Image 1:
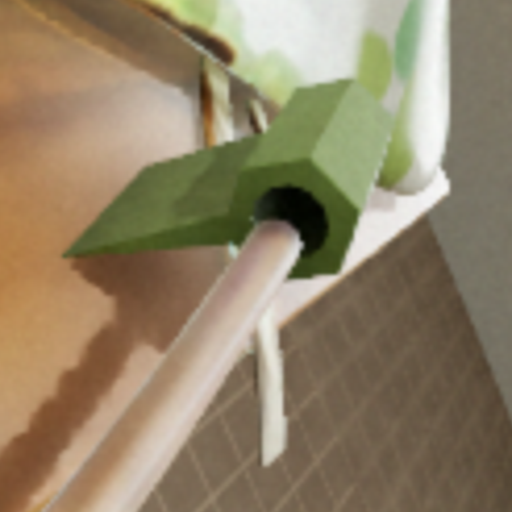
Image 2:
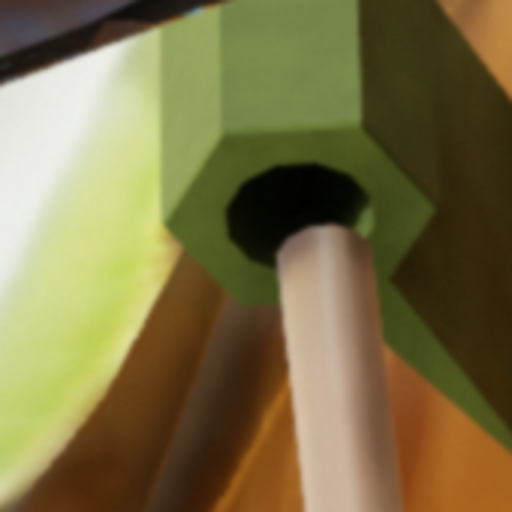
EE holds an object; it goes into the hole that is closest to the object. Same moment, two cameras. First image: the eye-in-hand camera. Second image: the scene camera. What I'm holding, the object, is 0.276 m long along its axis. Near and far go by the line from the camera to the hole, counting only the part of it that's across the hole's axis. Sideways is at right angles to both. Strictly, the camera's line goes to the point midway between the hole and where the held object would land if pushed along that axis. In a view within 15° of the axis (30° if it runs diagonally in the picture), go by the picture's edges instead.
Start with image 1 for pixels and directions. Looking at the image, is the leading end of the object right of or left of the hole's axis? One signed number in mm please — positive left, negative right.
0.5

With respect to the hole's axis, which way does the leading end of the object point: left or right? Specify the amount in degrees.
Right, 3 degrees

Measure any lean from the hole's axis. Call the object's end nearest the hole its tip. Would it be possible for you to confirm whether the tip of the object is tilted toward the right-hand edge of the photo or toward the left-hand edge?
It is tilted toward the right-hand edge.

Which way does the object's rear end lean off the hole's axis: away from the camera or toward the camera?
Away

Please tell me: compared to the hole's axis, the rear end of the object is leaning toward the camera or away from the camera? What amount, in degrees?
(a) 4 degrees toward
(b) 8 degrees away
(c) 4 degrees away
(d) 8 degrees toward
c

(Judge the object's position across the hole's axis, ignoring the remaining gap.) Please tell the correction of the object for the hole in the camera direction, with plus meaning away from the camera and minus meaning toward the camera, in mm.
-2.3 mm

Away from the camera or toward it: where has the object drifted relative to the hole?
Away from it
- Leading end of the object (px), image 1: [277, 241]
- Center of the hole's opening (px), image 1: [289, 222]
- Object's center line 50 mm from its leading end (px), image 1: [171, 396]
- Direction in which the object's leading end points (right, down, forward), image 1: [0.41, -0.46, 0.79]
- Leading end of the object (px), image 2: [324, 254]
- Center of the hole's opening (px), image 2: [299, 217]
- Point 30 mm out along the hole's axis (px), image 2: [305, 445]
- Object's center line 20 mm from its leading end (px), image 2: [341, 414]
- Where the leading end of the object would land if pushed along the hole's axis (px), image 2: [323, 222]
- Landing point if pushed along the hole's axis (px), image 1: [282, 231]

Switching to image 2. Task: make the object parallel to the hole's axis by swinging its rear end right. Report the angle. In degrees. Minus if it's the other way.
-3

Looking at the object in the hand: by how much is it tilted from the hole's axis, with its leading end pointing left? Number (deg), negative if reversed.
3
